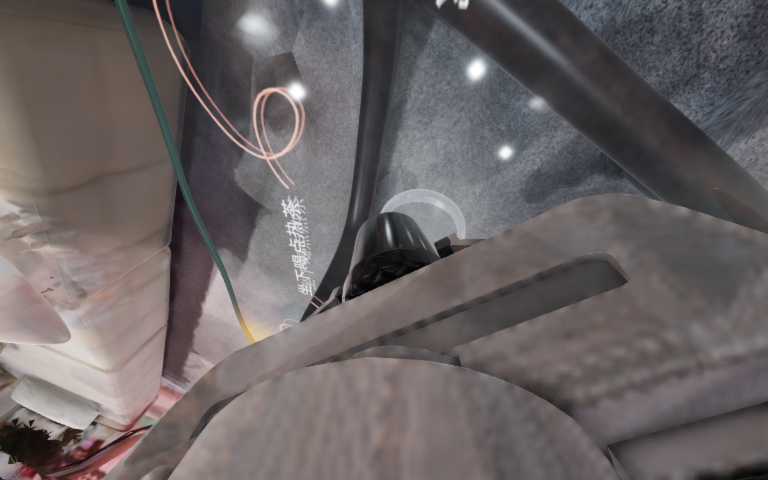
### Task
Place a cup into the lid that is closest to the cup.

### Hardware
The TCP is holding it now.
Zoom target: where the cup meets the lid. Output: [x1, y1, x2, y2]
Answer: [280, 120, 490, 330]
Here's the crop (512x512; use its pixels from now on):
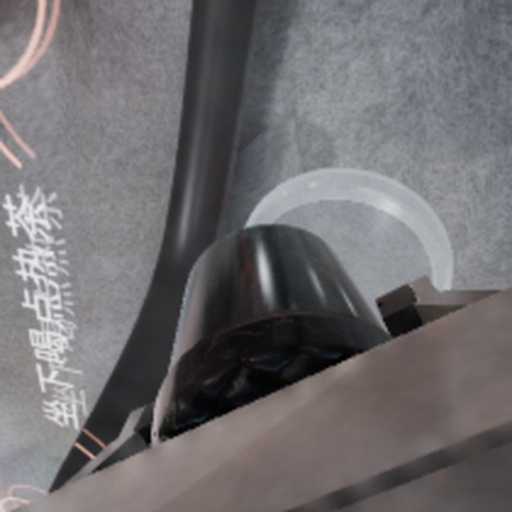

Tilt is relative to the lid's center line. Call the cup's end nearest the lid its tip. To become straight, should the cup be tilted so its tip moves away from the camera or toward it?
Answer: It should be tilted so its tip moves toward the camera.

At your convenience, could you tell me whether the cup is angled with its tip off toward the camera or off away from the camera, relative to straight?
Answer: Away

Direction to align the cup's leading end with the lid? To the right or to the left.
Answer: right

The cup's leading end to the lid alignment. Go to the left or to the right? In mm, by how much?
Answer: 21.1 mm right

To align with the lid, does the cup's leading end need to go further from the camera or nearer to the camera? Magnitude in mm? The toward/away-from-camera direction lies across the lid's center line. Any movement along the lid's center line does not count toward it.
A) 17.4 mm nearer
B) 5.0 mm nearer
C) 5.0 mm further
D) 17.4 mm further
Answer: B

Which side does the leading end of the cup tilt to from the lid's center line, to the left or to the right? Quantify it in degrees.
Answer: 18 deg left

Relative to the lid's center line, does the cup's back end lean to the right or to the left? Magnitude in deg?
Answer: 18 deg right

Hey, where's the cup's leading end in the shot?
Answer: [266, 293]

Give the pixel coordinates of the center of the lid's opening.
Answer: [338, 284]

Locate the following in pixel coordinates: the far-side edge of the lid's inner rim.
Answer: [315, 351]

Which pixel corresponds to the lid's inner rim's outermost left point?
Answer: [249, 257]

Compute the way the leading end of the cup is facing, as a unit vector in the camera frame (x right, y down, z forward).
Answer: [-0.08, -0.55, 0.83]

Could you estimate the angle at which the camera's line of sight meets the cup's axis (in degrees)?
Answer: 34

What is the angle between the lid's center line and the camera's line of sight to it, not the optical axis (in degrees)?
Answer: 35

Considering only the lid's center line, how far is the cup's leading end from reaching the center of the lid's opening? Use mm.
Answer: 8.8 mm

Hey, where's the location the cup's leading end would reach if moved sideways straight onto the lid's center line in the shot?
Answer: [335, 300]

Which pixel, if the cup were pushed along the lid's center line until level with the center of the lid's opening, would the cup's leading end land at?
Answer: [272, 277]

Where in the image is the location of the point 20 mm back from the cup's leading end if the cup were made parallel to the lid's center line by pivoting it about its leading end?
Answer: [251, 332]
